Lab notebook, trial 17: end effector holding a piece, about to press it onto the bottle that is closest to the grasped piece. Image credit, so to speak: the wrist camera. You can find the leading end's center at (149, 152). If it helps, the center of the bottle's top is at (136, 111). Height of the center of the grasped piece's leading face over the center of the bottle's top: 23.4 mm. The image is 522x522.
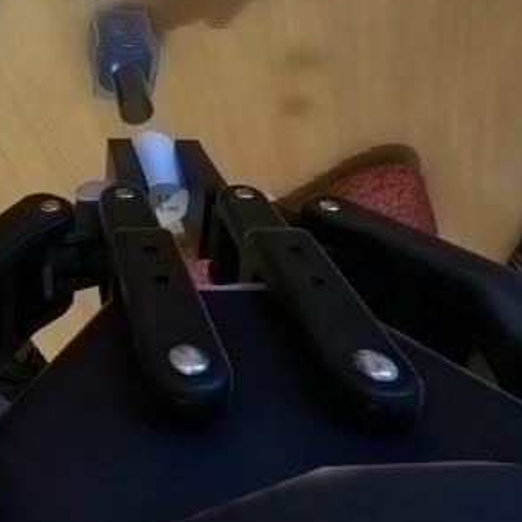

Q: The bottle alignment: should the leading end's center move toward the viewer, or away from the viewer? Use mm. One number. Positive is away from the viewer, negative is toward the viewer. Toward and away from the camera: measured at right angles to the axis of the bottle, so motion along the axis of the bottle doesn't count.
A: -1.7

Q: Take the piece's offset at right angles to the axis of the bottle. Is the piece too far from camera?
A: Yes

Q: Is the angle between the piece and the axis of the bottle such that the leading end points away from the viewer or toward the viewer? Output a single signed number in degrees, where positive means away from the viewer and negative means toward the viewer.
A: 5

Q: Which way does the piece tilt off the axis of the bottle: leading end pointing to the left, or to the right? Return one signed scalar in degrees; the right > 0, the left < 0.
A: 1

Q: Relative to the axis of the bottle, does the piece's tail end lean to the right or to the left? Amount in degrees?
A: left, 1°

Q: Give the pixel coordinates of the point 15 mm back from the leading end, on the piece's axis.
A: (156, 179)

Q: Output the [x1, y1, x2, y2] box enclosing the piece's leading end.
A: [124, 131, 174, 173]

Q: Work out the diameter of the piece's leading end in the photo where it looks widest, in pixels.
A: 51 px

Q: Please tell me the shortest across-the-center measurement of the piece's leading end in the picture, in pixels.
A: 41 px

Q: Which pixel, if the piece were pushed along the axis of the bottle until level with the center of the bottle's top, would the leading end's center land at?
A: (138, 114)
